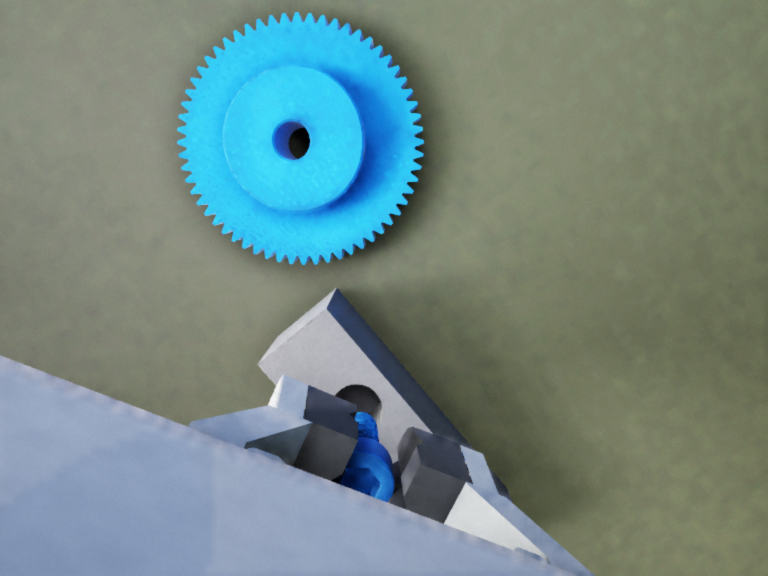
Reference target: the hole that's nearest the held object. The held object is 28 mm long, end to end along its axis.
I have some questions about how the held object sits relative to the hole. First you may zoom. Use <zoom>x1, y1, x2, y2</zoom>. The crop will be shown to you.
<zoom>250, 340, 410, 500</zoom>
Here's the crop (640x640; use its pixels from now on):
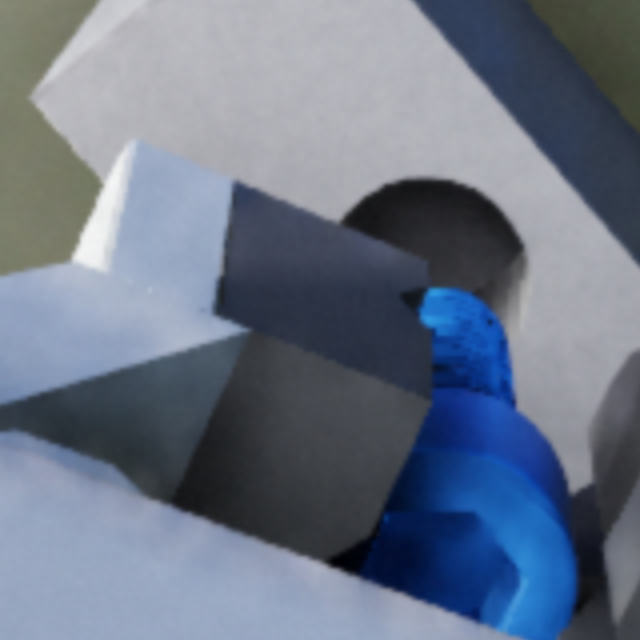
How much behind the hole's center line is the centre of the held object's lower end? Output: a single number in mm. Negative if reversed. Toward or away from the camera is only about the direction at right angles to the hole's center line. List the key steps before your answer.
Leading end at (435, 354), hole at (426, 283)
Gap along the axis ≈ 17.4 mm
Pushed straight in, it lands at (449, 252)
Its miss has a component of 33.9 px toward the viewer
Scale that way ≈ 16.28 px/mm
Offset = 33.9 / 16.28 = 2.1 mm
So: -2.1
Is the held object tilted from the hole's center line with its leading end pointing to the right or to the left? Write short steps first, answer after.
Leading end at (435, 354)
20 mm back along its center line: (438, 510)
If it were straight, that would be at (414, 503)
The difference has a component of 24.5 px to the right
At about 21.62 px/mm, that's 24.5 / 21.62 = 1.1 mm
Its tail end leans asin(1.1 / 20) = 3° that way, so its leading end points to the left
So: Left
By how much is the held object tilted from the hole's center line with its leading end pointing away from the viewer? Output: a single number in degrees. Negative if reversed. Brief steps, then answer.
Leading end at (435, 354)
20 mm back along its center line: (438, 510)
If it were straight, that would be at (414, 503)
The difference has a component of 3.4 px away from the viewer
At about 20.54 px/mm, that's 3.4 / 20.54 = 0.2 mm
Its tail end leans asin(0.2 / 20) = 1° that way, so its leading end points toward the viewer
So: -1
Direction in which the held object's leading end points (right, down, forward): [-0.04, -0.17, 0.98]
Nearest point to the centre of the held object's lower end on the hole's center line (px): (410, 388)
